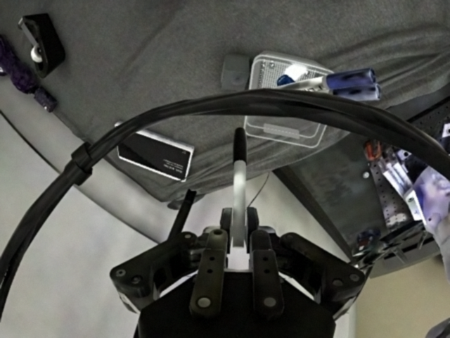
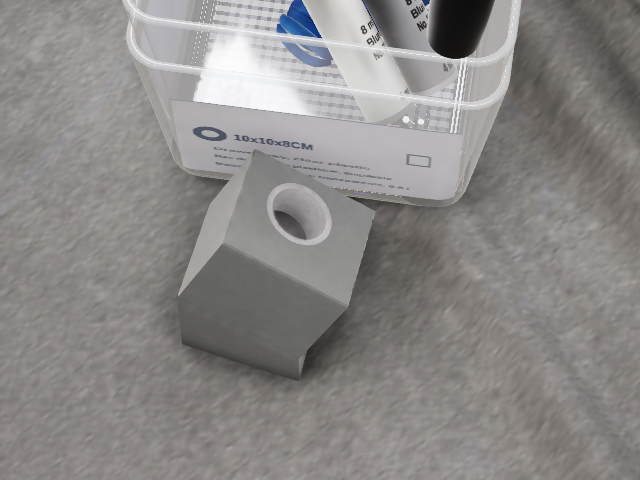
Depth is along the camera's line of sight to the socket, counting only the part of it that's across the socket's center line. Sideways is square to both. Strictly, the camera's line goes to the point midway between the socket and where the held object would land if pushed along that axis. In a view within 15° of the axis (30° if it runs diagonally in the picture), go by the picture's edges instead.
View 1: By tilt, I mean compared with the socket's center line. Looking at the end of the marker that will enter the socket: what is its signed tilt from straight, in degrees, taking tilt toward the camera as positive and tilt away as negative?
-20.2°

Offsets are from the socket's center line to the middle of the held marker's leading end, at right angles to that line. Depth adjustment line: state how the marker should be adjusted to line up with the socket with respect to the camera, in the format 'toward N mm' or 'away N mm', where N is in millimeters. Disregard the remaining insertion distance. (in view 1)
toward 2.3 mm

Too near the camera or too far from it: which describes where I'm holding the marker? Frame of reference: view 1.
Too far from it.

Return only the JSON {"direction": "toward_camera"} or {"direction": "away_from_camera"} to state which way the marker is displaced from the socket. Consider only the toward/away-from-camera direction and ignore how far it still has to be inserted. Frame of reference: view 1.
{"direction": "away_from_camera"}

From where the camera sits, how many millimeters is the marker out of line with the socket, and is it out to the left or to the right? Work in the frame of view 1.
2.9 mm, to the right

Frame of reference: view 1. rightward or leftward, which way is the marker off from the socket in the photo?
rightward

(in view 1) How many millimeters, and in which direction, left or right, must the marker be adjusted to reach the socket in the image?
2.9 mm, left
